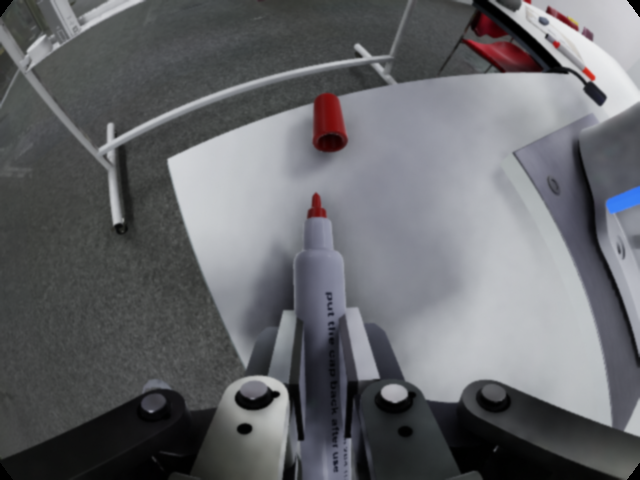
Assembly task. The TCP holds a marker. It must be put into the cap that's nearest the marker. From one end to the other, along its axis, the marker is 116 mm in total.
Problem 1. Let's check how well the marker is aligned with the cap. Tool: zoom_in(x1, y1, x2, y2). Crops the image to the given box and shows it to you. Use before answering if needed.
zoom_in(190, 50, 440, 300)
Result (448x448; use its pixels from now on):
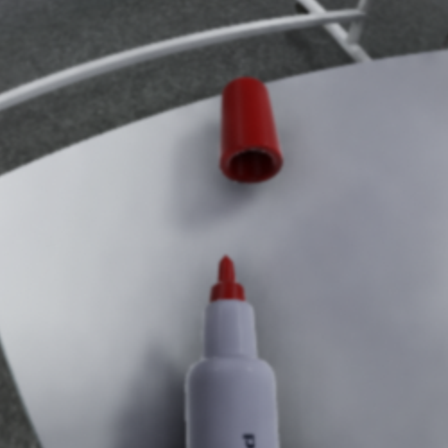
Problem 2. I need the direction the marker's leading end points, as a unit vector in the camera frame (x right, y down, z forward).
[-0.04, -0.95, 0.30]
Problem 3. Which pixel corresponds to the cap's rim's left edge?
(228, 167)
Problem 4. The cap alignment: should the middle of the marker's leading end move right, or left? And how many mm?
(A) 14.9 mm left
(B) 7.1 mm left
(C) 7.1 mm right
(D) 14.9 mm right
C
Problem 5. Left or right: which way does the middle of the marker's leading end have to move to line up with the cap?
right
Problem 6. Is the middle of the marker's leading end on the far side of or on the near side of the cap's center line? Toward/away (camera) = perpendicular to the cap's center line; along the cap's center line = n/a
near side
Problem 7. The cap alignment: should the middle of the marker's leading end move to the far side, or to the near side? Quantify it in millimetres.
far side, 6.7 mm
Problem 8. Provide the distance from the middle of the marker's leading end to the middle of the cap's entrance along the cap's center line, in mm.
28.3 mm
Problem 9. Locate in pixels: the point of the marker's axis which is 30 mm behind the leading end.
(230, 395)
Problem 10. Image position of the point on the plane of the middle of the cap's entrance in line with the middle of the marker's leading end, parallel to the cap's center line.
(221, 151)
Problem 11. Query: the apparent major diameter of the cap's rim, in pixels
47 px
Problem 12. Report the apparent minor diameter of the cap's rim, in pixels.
28 px
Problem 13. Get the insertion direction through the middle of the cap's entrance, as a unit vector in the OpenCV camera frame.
[-0.04, -0.95, 0.30]
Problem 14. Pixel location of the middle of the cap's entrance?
(251, 166)
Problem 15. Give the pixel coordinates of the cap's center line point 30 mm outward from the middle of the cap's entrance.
(259, 273)
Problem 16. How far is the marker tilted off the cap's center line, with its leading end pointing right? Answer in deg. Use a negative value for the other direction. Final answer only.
0
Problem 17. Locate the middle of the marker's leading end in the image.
(225, 254)
